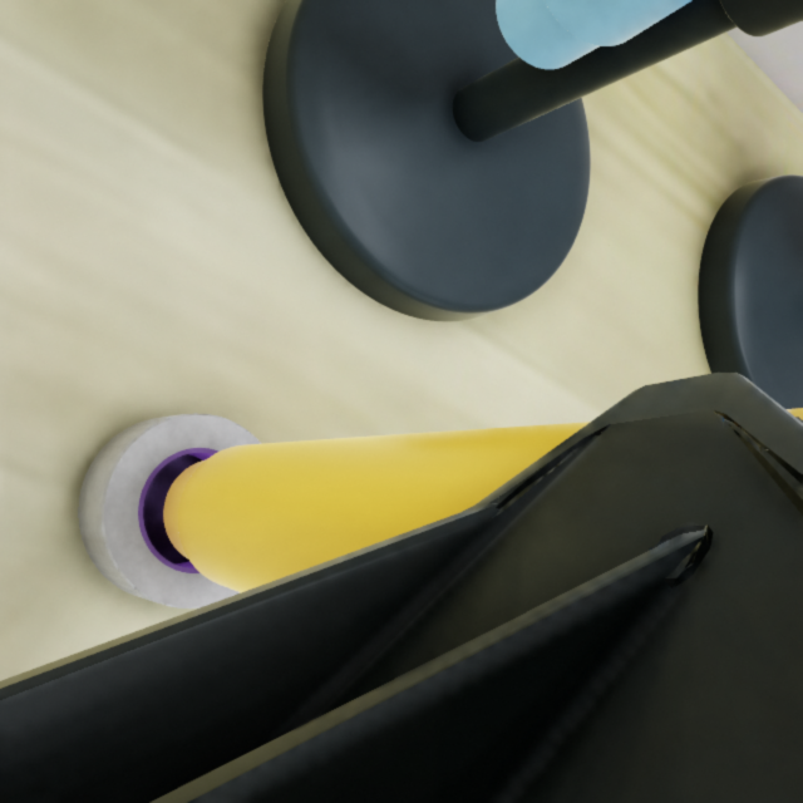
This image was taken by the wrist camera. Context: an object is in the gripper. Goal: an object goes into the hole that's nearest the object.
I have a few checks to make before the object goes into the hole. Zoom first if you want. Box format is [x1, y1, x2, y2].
[10, 280, 490, 760]
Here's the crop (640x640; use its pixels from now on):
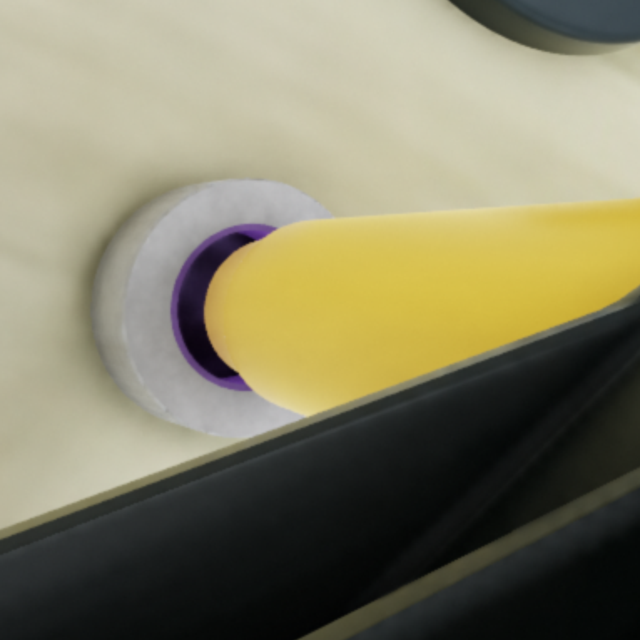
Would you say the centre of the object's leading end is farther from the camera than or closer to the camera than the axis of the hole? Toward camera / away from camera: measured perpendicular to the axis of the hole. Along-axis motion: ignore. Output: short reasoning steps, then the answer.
Leading end at [272, 308], hole at [252, 306]
Gap along the axis ≈ 3.5 mm
Pushed straight in, it lands at [263, 308]
Its miss has a component of 11.6 px farther from the camera
Scale that way ≈ 5.37 px/mm
Offset = 11.6 / 5.37 = 2.2 mm
Answer: Farther
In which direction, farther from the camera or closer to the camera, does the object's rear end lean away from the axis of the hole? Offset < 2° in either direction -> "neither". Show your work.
If it were straight, the object would be seen about 24° from end-on
It's seen about 21° from end-on
Its rear end leans 24 - 21 = 3° closer to the camera, so its leading end points farther from the camera
Answer: Closer
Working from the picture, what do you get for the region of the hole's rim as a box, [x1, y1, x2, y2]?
[177, 230, 321, 383]
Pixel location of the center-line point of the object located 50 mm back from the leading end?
[404, 327]
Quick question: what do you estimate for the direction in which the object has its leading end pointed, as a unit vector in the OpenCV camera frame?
[-0.54, 0.05, 0.84]
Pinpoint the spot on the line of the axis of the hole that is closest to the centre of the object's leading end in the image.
[260, 307]
